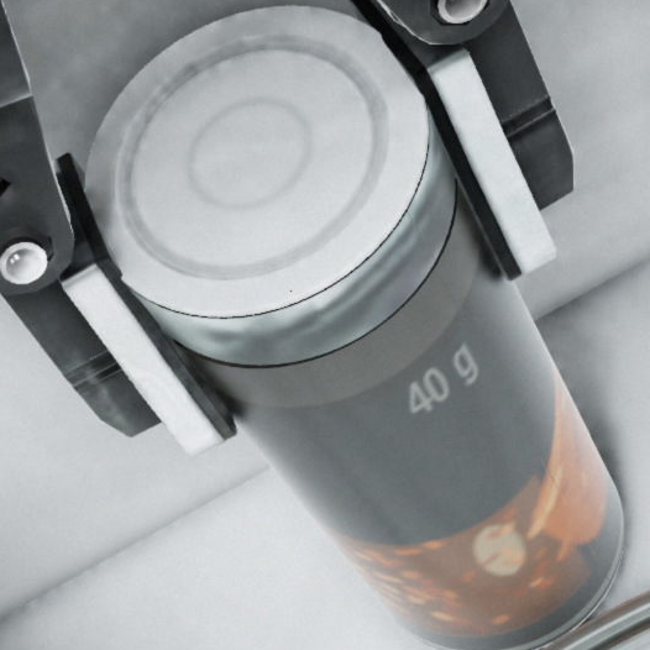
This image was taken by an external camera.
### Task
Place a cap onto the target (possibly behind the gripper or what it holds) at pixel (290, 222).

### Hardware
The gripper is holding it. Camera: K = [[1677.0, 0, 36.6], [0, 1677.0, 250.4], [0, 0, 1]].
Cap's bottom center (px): x=283, y=209
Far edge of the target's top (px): x=226, y=122
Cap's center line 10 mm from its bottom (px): x=256, y=166
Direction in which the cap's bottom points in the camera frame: [0.42, 0.48, 0.77]
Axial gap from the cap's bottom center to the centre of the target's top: 3 mm
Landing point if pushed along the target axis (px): x=292, y=223

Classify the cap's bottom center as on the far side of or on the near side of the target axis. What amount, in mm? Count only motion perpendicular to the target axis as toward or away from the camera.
0 mm

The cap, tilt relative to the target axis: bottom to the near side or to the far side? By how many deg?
Far side, 6 degrees
